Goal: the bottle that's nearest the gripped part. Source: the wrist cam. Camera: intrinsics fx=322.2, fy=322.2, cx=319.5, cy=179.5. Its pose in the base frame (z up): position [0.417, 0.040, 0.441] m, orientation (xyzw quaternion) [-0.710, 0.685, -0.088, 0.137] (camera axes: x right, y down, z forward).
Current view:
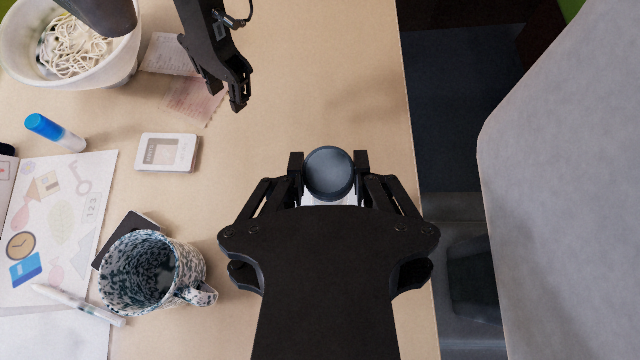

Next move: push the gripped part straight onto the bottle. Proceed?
Not yet. Swing the gripped part's top 6.3° to the far side, pivoting on its lower end. Shift the gripped part 1.9 mm left and 7.6 mm to the far side. Then slide it straight on.

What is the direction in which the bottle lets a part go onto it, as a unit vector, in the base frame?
[0.00, 0.00, -1.00]

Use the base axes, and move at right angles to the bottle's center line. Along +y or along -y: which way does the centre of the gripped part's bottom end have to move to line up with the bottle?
+y

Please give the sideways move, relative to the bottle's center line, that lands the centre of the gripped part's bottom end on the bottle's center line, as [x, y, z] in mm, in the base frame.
[7.2, 3.1, 0.0]
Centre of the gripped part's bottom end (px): [329, 177]
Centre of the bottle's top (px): [328, 192]
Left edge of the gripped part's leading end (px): [304, 180]
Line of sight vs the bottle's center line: 16.3°
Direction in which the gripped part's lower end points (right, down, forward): [0.07, 0.21, 0.98]

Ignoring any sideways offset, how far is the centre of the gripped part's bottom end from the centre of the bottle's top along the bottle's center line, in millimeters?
Can't tell exactly at this size: roughly 36 to 62 mm. A closer look would help.
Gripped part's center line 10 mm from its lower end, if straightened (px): [328, 171]
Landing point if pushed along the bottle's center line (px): [331, 201]
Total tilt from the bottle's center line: 6.3°
